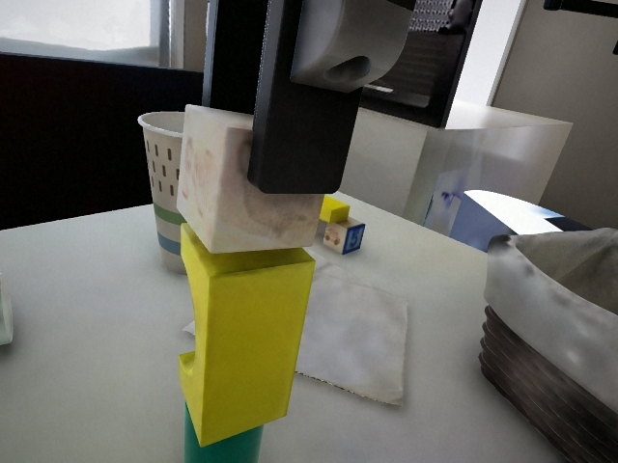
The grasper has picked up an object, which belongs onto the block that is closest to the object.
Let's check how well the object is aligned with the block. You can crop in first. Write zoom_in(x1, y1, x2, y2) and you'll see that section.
zoom_in(110, 80, 410, 380)
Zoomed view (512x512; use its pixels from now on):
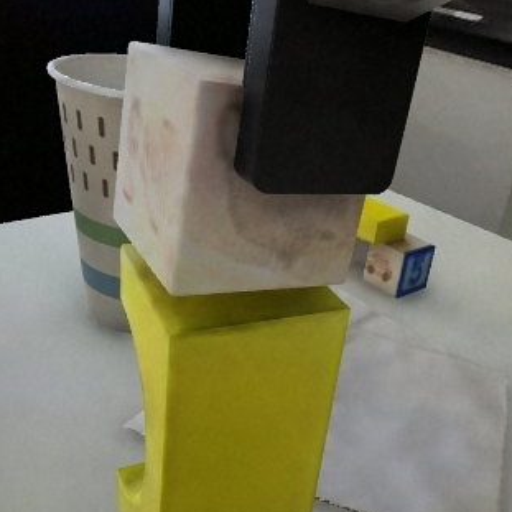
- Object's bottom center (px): x=226, y=251
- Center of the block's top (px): x=232, y=275
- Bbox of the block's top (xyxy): [118, 233, 353, 335]
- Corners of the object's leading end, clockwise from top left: x=111, y=218, x=265, y=218, x=346, y=285, x=170, y=298
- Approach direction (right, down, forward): [-0.16, 0.90, 0.41]
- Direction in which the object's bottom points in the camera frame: [-0.21, 0.91, 0.36]
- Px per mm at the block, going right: 6.2
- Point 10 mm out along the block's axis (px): x=237, y=219
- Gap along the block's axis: 5 mm
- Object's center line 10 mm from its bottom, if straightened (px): x=231, y=192
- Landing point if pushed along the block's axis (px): x=223, y=277

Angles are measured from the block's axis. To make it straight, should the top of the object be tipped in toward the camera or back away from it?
It should be tipped 3 degrees in toward the camera.

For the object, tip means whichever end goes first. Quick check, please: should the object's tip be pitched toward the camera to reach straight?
No

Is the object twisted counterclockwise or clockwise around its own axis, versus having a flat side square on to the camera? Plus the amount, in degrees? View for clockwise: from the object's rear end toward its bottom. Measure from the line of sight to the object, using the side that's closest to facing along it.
27° counterclockwise

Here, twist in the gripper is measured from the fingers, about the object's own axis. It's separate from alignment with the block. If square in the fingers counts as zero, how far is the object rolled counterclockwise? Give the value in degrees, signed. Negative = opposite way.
0

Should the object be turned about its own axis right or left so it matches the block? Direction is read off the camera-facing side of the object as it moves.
Left

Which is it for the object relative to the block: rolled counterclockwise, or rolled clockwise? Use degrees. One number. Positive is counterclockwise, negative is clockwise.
3

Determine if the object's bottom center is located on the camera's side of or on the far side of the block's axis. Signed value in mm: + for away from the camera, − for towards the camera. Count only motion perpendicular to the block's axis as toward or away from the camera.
-1

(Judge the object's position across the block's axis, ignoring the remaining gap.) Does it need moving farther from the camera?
Yes.

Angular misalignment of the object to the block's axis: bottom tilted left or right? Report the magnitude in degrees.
4° left

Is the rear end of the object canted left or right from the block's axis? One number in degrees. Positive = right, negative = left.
4
